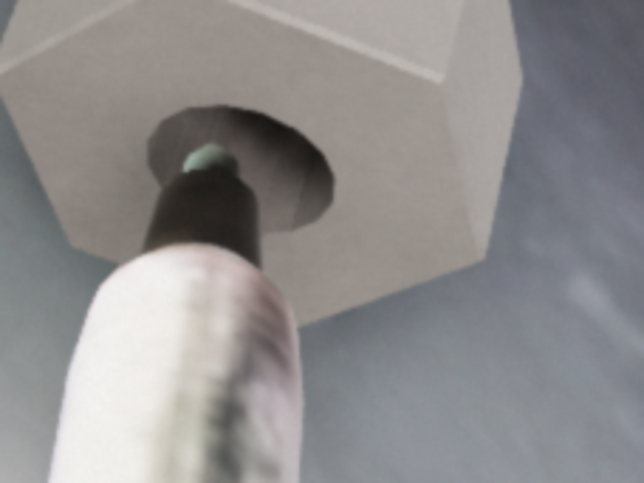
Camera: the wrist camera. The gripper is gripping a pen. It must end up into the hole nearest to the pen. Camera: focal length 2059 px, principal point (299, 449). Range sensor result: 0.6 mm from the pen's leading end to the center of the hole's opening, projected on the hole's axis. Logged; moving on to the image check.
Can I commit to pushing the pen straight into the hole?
Not yet. Tilt the pen's rear end 6.8° to the left and 11.7° further from the camera, pivoting on its leading end. Shift the pen 2 mm to the right and 2 mm further from the camera. Then guide it straight in.
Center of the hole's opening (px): (240, 171)
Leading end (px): (214, 153)
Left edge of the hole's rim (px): (146, 142)
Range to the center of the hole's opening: 16.3 cm
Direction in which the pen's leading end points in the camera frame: [0.05, -0.74, 0.67]
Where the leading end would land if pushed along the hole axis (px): (216, 147)
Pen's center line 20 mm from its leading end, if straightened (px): (149, 361)
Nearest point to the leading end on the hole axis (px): (238, 177)
